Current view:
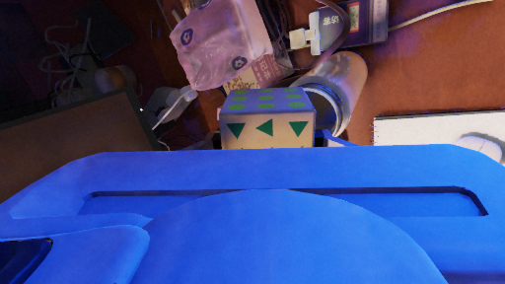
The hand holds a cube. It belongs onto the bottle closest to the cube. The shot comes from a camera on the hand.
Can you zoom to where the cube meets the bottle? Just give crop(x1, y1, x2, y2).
crop(200, 0, 410, 210)
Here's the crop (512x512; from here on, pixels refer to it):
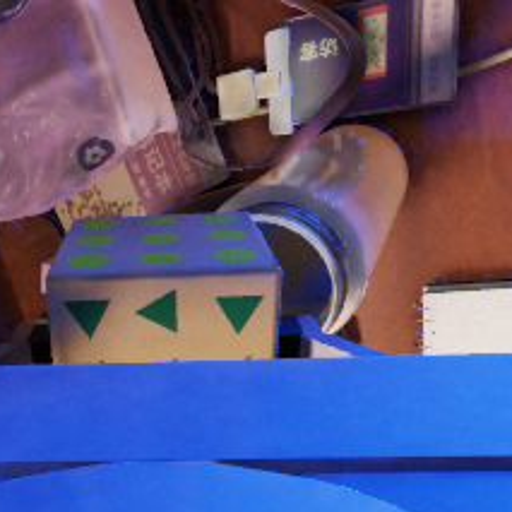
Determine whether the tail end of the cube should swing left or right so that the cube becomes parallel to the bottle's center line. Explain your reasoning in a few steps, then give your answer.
Leading end at (162, 296)
30 mm back along its center line: (163, 333)
If it were straight, that would be at (122, 332)
The difference has a component of 38.4 px right
At about 3.05 px/mm, that's 38.4 / 3.05 = 12.6 mm
Its tail end leans asin(12.6 / 30) = 25° that way, so its leading end points left
Final answer: left
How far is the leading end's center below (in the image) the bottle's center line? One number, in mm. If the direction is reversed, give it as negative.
-0.8
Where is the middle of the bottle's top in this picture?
(259, 291)
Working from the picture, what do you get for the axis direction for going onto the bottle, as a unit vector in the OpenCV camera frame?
[0.46, -0.43, 0.78]
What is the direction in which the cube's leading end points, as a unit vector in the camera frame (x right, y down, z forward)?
[0.05, -0.44, 0.90]
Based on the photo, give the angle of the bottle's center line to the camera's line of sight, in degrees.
27
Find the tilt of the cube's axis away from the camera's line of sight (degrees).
21
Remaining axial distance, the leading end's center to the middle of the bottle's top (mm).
22.1 mm
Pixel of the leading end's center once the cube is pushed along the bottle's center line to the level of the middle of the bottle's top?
(187, 275)
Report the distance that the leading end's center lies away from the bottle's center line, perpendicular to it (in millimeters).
27.9
